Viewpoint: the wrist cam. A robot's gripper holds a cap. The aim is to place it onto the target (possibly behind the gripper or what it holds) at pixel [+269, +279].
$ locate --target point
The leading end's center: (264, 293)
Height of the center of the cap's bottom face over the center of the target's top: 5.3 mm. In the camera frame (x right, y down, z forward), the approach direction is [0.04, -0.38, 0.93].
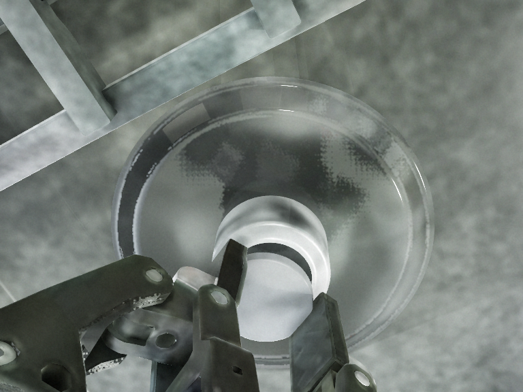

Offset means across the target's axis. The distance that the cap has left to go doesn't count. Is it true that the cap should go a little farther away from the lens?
No
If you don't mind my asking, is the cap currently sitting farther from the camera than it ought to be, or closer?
farther
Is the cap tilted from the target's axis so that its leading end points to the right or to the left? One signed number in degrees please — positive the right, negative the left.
1
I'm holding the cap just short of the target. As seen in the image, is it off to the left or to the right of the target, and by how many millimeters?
To the left, 1.6 mm
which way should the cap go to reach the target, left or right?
right
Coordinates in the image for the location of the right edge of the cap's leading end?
(312, 296)
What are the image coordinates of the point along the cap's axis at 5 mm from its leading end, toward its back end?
(263, 301)
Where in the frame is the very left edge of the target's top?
(225, 277)
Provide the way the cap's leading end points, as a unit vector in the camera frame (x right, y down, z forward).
[0.06, -0.40, 0.92]
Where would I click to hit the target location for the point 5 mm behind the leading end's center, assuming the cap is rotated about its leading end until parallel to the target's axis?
(264, 301)
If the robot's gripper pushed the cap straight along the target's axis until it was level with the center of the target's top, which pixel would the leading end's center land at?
(265, 285)
